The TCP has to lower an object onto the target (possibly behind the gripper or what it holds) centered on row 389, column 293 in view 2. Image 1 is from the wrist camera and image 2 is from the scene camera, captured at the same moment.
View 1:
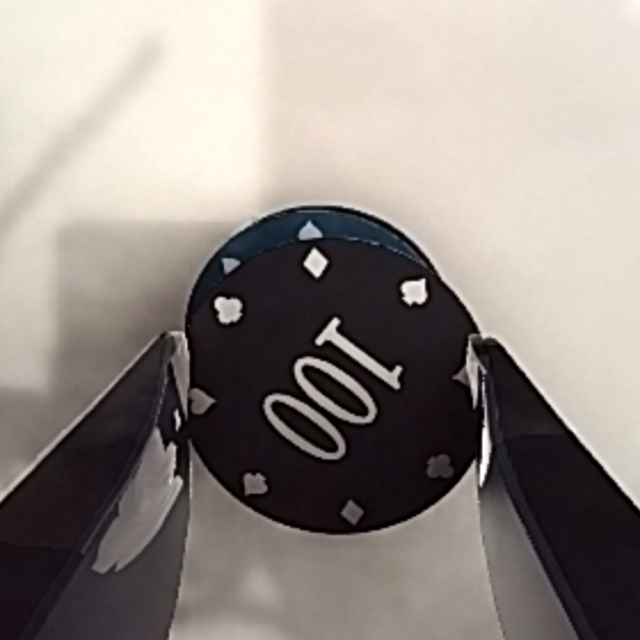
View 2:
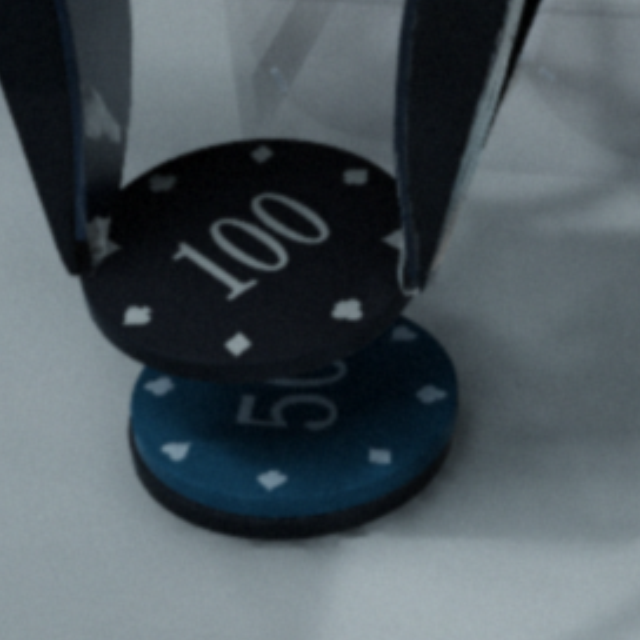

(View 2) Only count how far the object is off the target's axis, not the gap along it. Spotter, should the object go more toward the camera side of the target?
Yes
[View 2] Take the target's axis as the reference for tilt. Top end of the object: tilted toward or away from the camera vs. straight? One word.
toward
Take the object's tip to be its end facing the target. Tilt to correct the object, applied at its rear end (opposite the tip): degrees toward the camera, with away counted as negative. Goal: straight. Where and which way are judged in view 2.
-7°
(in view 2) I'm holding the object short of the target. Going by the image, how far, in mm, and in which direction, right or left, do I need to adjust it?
3 mm, right
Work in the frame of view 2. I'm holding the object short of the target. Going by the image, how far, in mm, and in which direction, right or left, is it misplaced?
3 mm, left
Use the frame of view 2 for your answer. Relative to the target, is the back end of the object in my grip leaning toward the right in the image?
No
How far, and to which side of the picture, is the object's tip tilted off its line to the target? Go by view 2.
2° to the right
